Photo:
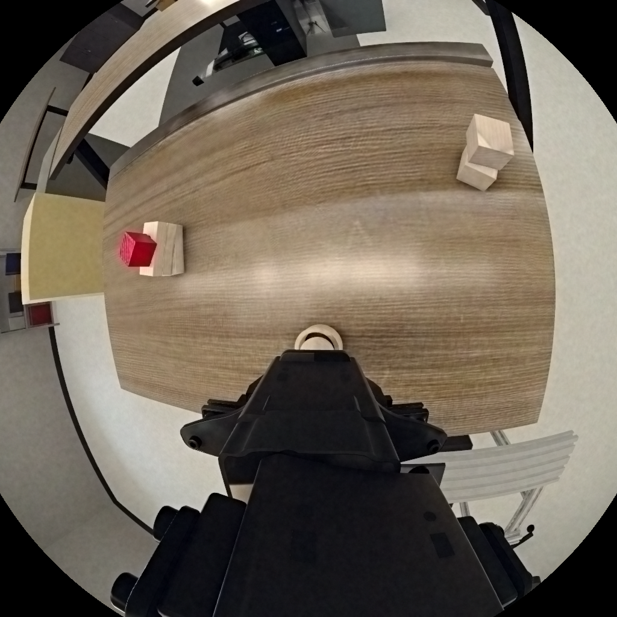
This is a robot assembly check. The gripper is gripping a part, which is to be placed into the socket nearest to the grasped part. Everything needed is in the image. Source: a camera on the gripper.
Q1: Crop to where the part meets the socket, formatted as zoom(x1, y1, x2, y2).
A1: zoom(270, 300, 370, 400)
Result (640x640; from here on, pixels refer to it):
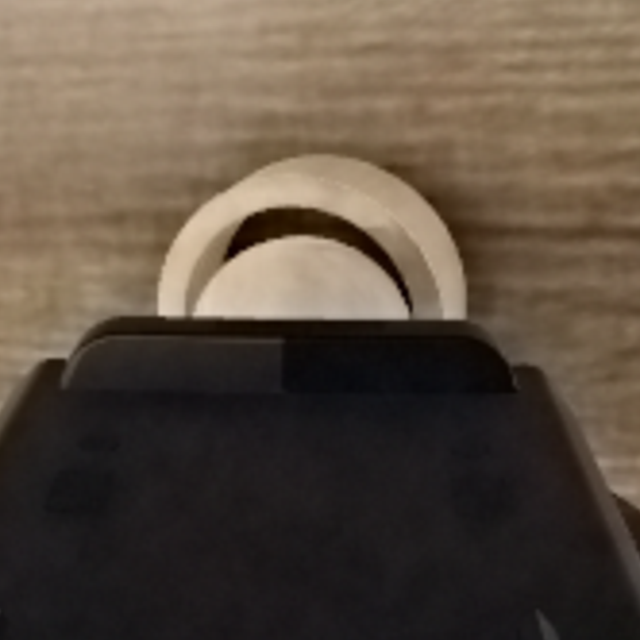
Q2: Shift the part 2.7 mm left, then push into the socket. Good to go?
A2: Not yet. Tilt the part's tail end 16° left, pivoting on its leading end. Then make that move, and slide it straight in.
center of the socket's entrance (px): (297, 322)
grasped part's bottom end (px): (301, 344)
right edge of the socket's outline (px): (414, 332)
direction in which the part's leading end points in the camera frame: [0.04, -0.10, 0.99]
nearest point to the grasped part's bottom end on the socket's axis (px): (282, 337)
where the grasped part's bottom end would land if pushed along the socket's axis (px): (316, 329)
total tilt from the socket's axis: 16°
